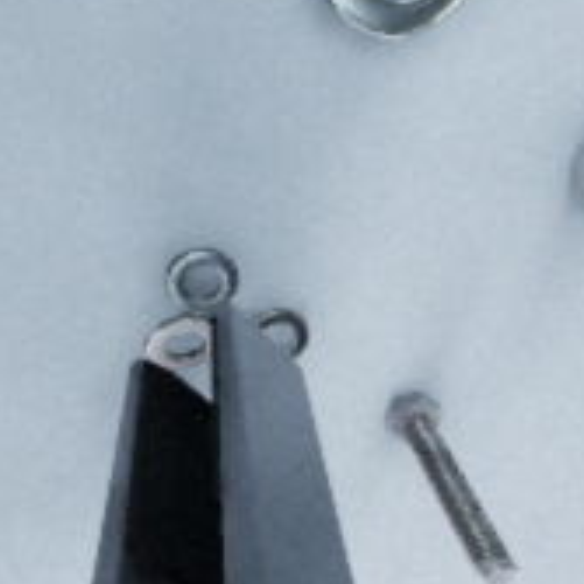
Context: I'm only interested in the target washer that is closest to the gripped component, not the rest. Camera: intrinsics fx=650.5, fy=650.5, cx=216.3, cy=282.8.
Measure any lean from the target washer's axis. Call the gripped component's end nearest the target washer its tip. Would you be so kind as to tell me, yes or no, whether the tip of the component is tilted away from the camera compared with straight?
No
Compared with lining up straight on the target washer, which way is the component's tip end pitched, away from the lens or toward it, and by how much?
Toward the lens, 17.6°
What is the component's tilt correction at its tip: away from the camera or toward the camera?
The tip needs 17.6° away from the camera.
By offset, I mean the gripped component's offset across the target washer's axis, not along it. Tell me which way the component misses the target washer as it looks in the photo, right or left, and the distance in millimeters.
Left, 6.8 millimeters
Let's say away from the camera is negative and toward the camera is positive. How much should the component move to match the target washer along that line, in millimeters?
+3.7 mm
